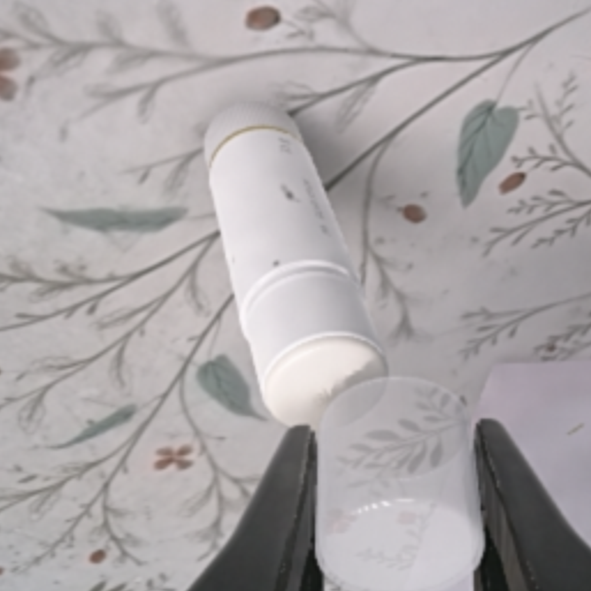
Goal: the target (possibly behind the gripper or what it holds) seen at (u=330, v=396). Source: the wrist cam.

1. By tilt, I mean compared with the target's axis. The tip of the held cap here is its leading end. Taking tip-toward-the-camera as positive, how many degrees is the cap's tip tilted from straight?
-5 degrees

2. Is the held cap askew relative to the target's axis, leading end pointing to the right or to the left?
Right

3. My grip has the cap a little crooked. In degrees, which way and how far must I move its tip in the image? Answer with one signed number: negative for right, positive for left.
13°

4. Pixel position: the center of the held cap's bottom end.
(395, 431)

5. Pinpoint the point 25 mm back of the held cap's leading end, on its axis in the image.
(400, 554)

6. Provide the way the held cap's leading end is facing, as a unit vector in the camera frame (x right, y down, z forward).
[-0.04, -0.65, 0.76]

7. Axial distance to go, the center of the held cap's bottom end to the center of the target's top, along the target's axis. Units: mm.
11 mm

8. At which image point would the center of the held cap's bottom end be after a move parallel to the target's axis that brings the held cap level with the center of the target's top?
(378, 386)

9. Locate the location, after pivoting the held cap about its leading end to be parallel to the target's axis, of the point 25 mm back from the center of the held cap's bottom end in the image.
(440, 552)

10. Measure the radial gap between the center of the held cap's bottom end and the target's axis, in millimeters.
9 mm
